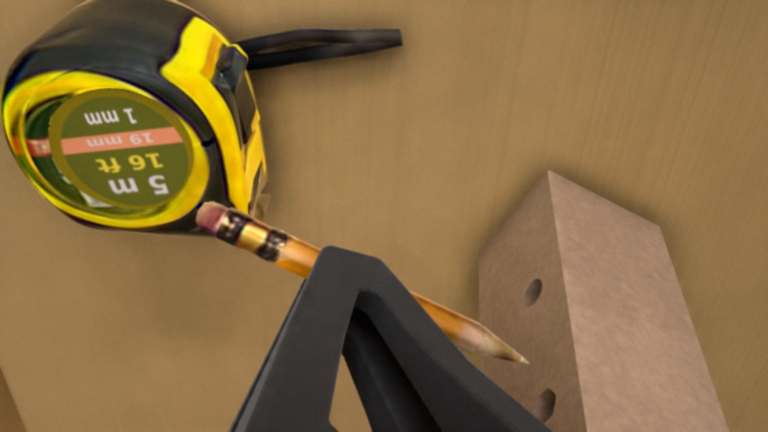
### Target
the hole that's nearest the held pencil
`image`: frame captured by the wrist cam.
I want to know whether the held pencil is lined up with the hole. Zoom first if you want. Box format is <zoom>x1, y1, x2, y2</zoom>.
<zoom>390, 202, 620, 432</zoom>
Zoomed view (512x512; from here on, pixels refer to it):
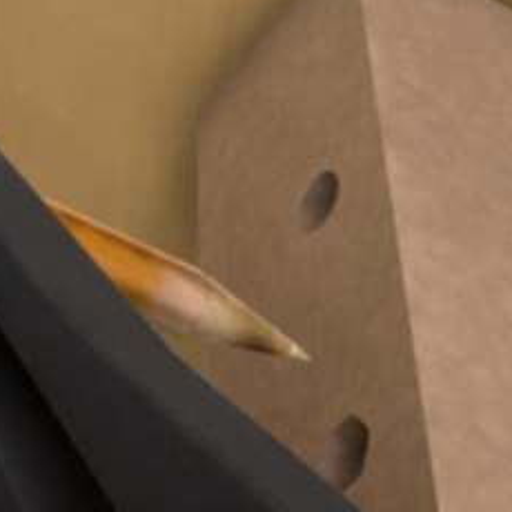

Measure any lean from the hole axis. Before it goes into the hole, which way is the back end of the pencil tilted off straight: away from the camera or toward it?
The back end is tilted 2° away from the camera.

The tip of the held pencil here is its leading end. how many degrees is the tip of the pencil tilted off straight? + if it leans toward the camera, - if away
+2°

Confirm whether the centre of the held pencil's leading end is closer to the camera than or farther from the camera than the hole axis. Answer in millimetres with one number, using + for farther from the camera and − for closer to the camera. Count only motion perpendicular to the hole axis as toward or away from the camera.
-4

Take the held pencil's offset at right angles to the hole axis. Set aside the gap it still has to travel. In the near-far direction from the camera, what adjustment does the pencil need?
Move it farther from the camera.

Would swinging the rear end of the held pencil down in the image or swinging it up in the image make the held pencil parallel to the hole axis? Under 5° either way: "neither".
neither

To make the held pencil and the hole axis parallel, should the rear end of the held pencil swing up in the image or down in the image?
Down

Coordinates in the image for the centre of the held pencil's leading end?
(312, 360)

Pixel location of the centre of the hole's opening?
(343, 455)

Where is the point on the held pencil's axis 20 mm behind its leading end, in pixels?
(148, 283)

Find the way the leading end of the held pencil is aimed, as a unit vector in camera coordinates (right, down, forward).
[0.88, 0.44, 0.18]

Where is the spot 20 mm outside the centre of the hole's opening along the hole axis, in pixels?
(185, 389)

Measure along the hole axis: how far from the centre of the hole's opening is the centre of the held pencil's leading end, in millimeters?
10 mm

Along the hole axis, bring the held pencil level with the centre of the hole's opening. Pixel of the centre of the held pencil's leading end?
(389, 394)

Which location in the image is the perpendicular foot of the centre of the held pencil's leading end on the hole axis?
(267, 423)
